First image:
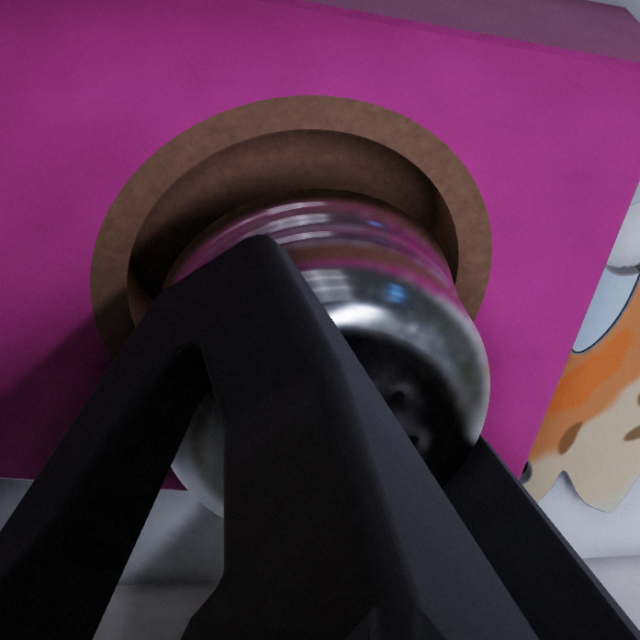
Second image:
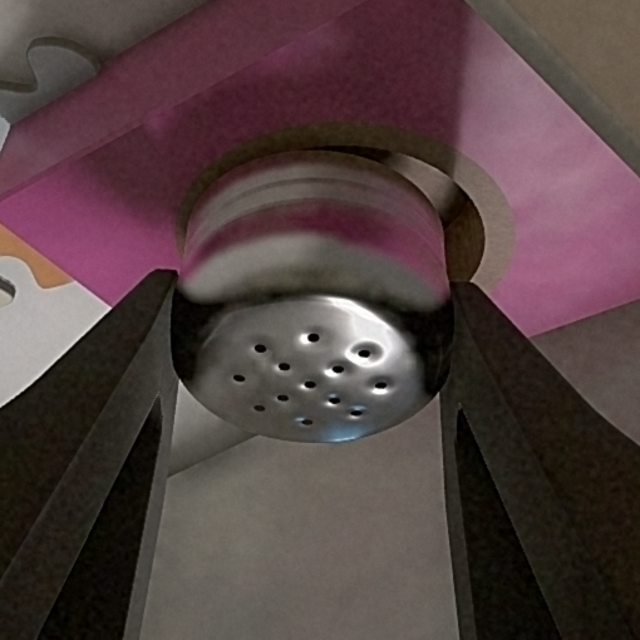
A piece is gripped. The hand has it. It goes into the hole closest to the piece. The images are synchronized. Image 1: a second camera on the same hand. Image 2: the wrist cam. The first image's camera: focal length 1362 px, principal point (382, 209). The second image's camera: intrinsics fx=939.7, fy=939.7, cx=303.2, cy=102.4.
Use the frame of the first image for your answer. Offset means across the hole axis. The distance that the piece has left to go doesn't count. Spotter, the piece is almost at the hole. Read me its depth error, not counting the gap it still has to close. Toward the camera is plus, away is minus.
-4 mm

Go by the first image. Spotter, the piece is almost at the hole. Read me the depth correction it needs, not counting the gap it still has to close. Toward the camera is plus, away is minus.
+4 mm

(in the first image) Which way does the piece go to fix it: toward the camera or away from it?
Toward the camera, 4 mm.

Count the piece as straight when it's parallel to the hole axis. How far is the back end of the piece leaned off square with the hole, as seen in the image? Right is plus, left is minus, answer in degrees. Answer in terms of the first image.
-2°
